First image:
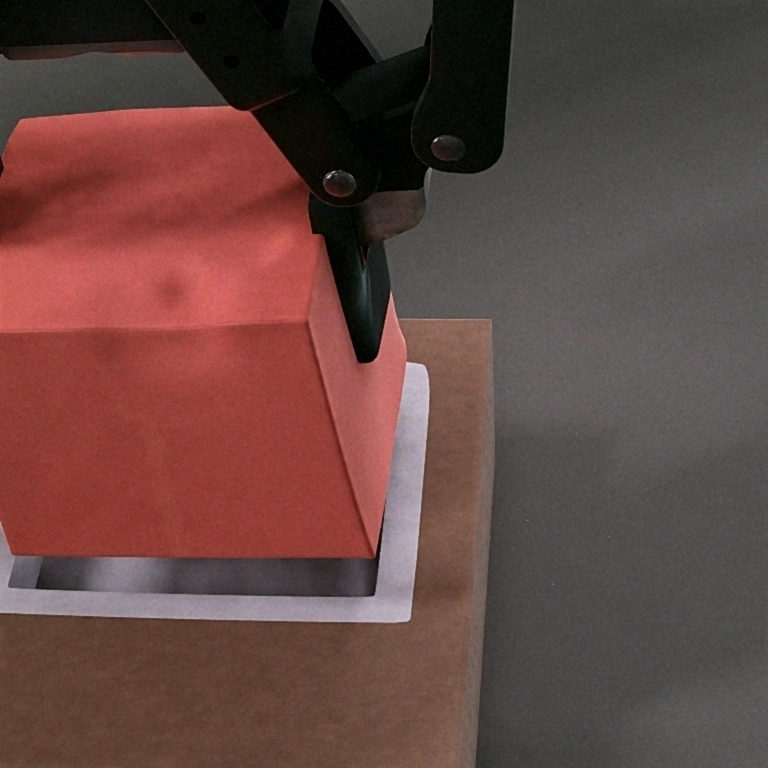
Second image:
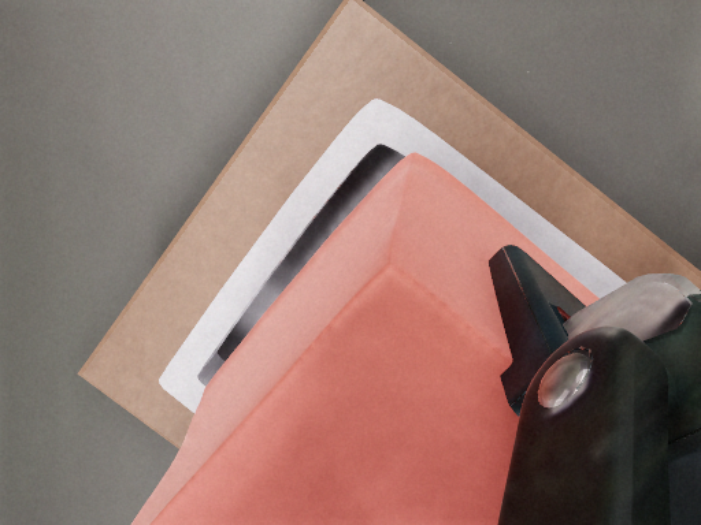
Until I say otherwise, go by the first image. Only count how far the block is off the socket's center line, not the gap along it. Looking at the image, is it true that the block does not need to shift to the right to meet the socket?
Yes
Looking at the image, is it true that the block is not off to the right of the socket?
No
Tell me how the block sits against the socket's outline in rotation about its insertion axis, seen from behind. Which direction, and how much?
Clockwise, 3 degrees
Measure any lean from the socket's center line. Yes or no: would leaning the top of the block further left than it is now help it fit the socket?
no
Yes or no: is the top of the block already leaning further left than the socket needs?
yes
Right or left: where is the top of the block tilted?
left
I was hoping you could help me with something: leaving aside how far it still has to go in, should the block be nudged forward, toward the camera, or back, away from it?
back
